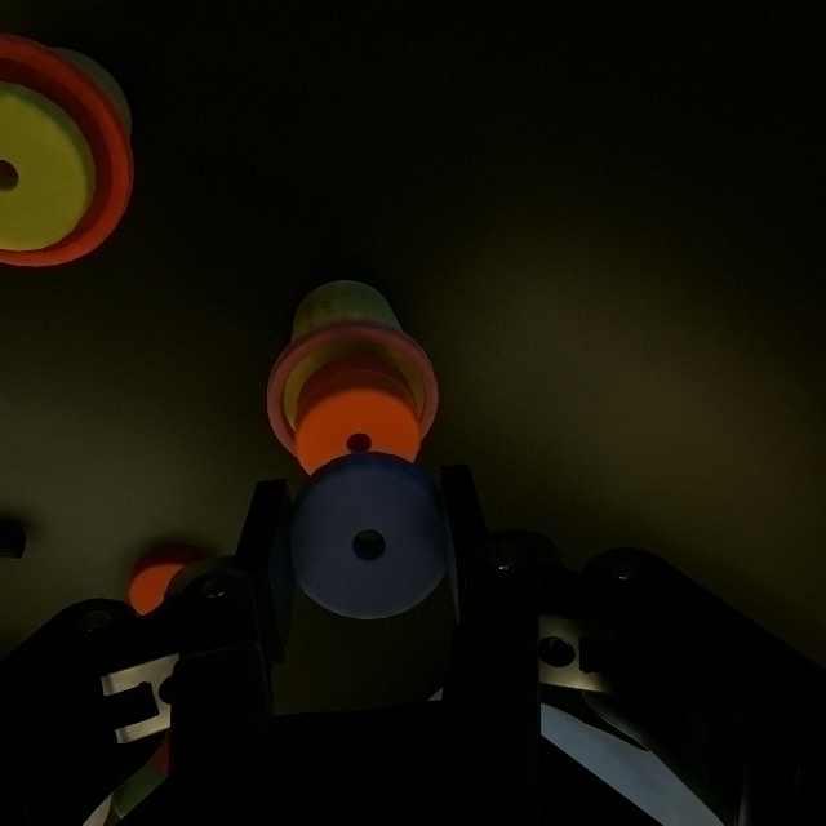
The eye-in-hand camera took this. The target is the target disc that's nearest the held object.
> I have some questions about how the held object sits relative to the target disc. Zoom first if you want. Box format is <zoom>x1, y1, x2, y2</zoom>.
<zoom>280, 280, 650, 650</zoom>
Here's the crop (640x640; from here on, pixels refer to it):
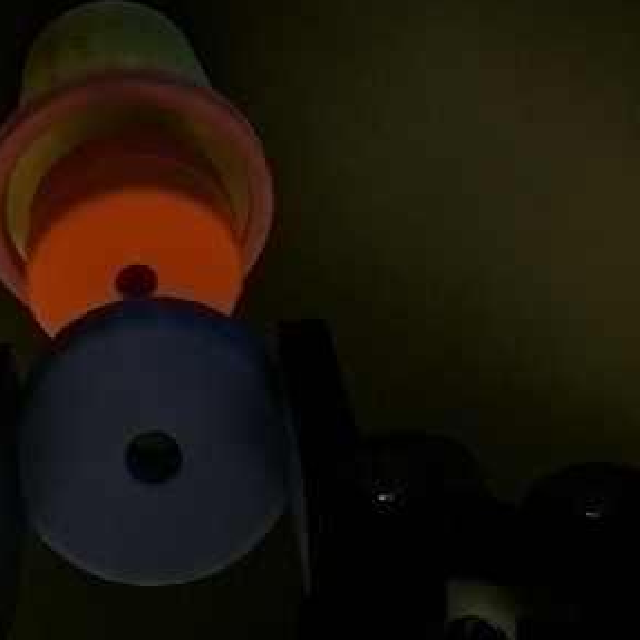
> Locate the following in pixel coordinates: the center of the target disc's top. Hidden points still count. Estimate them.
(137, 282)
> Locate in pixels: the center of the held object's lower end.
(154, 424)
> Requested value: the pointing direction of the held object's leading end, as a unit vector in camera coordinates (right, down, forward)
[-0.05, -0.23, 0.97]
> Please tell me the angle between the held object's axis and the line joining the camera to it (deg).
22
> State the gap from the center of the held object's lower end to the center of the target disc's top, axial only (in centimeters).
4.64
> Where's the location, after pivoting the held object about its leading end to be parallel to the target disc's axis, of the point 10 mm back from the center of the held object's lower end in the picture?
(162, 476)
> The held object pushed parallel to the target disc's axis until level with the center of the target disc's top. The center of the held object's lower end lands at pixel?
(126, 239)
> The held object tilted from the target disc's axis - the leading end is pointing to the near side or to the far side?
far side
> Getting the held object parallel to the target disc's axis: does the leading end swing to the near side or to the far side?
near side
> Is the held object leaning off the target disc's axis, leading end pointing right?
yes
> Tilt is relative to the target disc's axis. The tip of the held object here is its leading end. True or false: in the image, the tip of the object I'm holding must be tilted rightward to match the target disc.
False
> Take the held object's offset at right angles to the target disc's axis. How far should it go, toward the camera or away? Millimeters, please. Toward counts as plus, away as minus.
-9.0 mm
